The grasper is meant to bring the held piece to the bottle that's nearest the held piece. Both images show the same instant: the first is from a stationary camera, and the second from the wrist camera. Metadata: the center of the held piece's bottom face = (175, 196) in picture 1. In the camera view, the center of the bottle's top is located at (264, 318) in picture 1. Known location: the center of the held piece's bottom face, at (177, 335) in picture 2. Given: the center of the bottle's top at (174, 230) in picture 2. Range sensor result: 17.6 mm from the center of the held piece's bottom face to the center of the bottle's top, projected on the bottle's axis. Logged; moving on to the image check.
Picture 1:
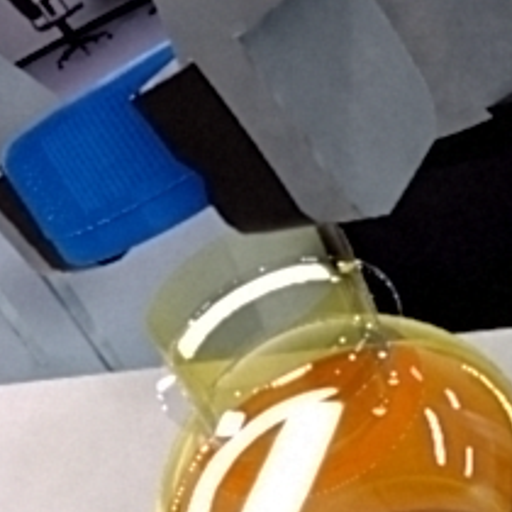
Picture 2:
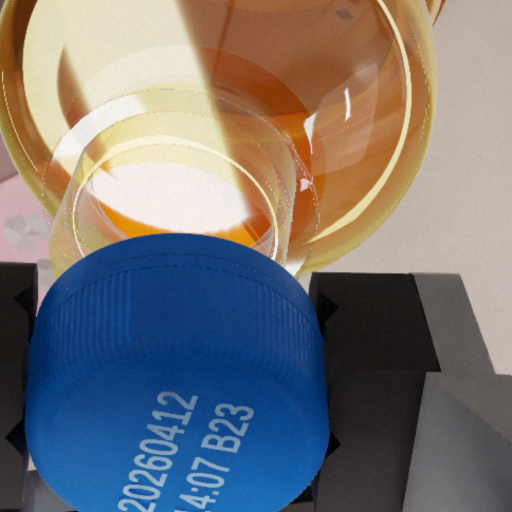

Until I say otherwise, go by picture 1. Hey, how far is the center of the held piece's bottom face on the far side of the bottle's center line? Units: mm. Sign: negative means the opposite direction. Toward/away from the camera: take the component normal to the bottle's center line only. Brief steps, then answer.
Picture 1: leading end at (175, 196), bottle at (264, 318)
Picture 2: leading end at (177, 335), bottle at (174, 230)
Let g be the gap along the axis, d the offset away from picture 1's camera, and s the offset to the right in picture 1
s ≈ -2.0 mm
In picture 1 it looks 16.1 mm out along the axis: 0.84 g + 0.54 d + 0.01 s = 16.1
In picture 2 it looks 2.9 mm across the axis (right is positive): 0.88 d - 0.48 s = 2.9
Solving: g = 17.8 mm, d = 2.2 mm
So: 2.2
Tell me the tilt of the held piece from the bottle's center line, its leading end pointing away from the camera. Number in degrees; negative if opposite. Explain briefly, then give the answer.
If it were straight, the held piece would be seen about 69° from end-on
It's seen about 79° from end-on
Its rear end leans 79 - 69 = 10° away from the camera, so its leading end points toward the camera
So: -10
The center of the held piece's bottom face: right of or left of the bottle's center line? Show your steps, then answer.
Leading end at (175, 196), bottle at (264, 318)
Gap along the axis ≈ 17.6 mm
Pushed straight on, it lands at (244, 317)
Its miss has a component of 17.0 px left
Scale that way ≈ 8.32 px/mm
Offset = 17.0 / 8.32 = 2.0 mm
So: Left
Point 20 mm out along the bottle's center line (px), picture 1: (185, 175)
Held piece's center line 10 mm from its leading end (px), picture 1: (126, 118)
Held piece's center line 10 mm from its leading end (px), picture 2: (176, 415)
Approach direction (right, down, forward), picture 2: [0.14, -0.47, 0.87]
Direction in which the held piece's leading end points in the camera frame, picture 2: [-0.01, -0.56, 0.83]
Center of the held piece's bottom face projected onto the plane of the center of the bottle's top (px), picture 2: (201, 231)
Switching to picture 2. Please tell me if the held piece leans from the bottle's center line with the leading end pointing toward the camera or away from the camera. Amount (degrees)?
4° toward
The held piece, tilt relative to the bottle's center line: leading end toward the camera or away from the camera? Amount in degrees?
4° toward
